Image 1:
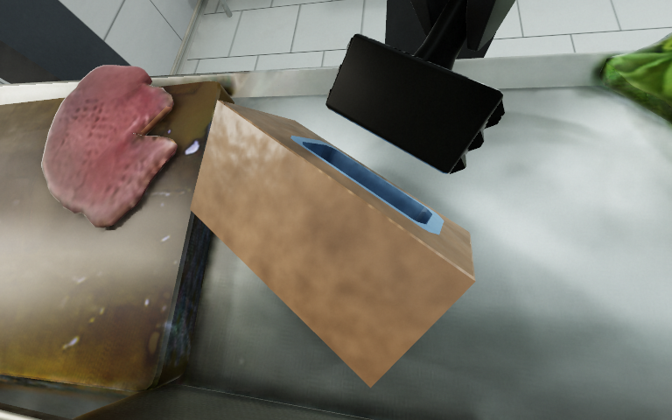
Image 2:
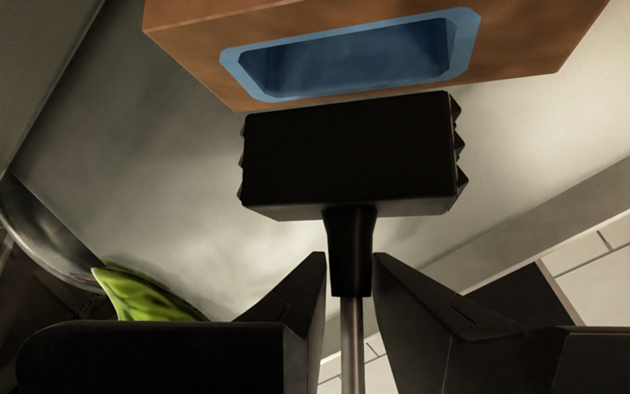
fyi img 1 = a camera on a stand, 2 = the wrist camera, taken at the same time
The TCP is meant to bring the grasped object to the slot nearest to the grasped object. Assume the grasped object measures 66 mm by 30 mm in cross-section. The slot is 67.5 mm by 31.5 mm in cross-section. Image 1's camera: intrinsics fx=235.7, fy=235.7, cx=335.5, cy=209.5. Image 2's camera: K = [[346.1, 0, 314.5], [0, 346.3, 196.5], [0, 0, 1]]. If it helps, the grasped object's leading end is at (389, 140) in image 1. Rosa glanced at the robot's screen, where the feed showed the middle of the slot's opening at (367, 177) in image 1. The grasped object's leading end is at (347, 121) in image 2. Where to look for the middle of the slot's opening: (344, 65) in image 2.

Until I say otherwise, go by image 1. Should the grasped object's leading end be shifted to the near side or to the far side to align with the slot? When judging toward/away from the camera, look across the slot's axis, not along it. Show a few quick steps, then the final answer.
Image 1: leading end at (389, 140), slot at (367, 177)
Image 2: leading end at (347, 121), slot at (344, 65)
Let g be the gap along the axis, d the offset away from image 1's camera, and s the offset to the right in image 1
s ≈ 0.2 mm
In image 1 it looks 19.3 mm out along the axis: 0.98 g + 0.22 d = 19.3
In image 2 it looks 0.6 mm across the axis (right is positive): 0.45 d - 0.89 s = 0.6
Solving: g = 19.3 mm, d = 1.7 mm
Answer: Near side

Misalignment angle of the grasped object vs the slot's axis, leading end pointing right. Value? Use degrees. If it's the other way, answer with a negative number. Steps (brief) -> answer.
Leading end at (389, 140)
50 mm back along its center line: (460, 13)
If it were straight, that would be at (461, 16)
The difference has a component of 2.6 px left
At about 2.73 px/mm, that's 2.6 / 2.73 = 1.0 mm
Its back end leans asin(1.0 / 50) = 1° that way, so its leading end points right
Answer: 1

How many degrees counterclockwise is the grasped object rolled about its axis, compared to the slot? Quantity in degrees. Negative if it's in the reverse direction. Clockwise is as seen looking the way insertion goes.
-1

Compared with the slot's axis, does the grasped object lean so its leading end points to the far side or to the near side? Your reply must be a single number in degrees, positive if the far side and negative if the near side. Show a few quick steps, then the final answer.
If it were straight, the grasped object would be seen about 87° from end-on
It's seen about 86° from end-on
Its back end leans 87 - 86 = 1° to the near side, so its leading end points to the far side
Answer: 1
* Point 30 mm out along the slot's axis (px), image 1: (402, 117)
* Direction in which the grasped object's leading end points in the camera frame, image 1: [-0.43, 0.81, 0.40]
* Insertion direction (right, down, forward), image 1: [-0.45, 0.80, 0.39]
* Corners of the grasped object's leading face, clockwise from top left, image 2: (241, 112), (452, 85), (441, 130), (275, 146)
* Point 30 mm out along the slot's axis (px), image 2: (345, 151)
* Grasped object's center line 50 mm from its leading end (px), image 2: (350, 278)
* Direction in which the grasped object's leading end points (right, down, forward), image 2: [0.00, -0.97, 0.22]
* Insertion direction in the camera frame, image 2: [0.01, -0.98, 0.20]
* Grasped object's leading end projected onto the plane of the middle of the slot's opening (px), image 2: (346, 68)
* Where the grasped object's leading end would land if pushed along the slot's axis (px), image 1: (368, 177)

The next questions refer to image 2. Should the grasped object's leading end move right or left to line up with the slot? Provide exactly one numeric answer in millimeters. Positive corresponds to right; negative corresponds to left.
-0.6
